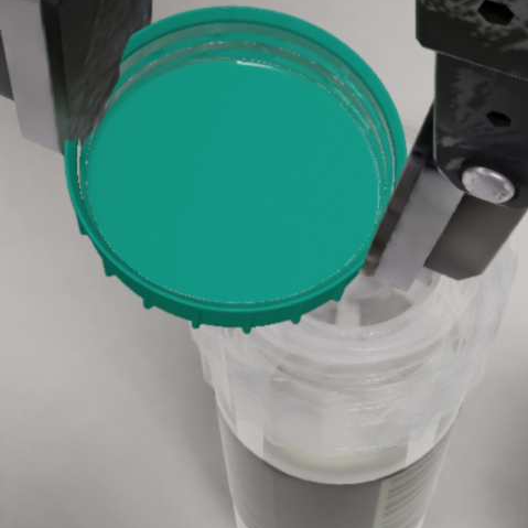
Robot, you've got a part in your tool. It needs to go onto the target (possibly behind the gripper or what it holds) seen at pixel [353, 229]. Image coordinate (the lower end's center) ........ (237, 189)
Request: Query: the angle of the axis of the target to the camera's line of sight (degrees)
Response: 30°
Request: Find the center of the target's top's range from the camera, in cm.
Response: 16.8 cm
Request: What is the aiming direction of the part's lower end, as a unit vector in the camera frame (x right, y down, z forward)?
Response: [-0.31, 0.32, 0.90]
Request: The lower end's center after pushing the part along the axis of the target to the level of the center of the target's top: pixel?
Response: (240, 224)
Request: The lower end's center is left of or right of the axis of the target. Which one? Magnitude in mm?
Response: Left, 15.2 mm
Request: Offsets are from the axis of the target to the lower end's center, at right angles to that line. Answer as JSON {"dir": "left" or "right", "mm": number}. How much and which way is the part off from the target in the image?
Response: {"dir": "left", "mm": 15.2}
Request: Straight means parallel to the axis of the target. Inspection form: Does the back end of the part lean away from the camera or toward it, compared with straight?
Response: The back end leans 8° toward the camera.
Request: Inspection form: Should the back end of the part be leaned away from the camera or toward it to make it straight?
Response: The back end should be leaned 8° away from the camera.
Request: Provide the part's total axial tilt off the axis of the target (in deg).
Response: 10°
